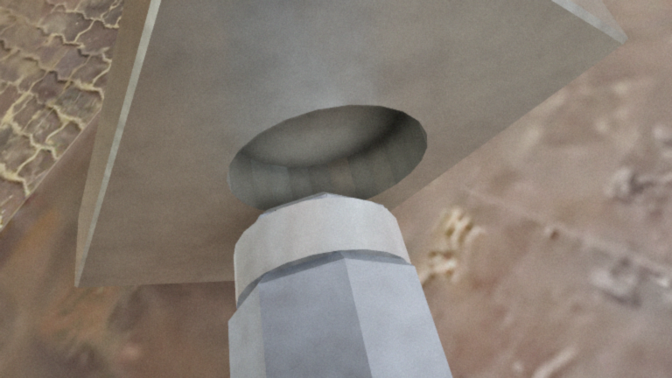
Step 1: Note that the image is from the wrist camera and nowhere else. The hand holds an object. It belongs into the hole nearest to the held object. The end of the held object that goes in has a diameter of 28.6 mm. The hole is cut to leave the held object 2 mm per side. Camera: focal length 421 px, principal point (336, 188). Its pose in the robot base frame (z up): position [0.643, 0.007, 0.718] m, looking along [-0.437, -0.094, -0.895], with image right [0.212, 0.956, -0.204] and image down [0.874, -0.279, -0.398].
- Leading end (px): (315, 233)
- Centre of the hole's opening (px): (329, 169)
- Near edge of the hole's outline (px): (320, 108)
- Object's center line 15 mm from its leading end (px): (331, 313)
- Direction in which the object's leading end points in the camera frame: [-0.19, -0.78, 0.60]
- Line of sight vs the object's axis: 58°
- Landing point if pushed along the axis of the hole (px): (309, 202)
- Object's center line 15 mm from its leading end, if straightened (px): (333, 318)
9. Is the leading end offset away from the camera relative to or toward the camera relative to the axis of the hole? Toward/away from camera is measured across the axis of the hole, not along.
Away
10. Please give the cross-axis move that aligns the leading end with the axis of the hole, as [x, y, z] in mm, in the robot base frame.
[0.0, 6.2, 9.7]
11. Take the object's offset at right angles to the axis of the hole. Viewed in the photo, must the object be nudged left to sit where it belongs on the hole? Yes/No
No
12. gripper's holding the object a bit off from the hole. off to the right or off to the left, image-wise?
to the left
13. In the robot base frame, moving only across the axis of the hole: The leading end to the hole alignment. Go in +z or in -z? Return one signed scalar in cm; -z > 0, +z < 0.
-0.97
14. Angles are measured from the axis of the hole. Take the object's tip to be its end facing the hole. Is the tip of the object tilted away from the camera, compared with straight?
Yes
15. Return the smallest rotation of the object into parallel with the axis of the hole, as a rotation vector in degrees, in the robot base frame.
[0, 11, -1]
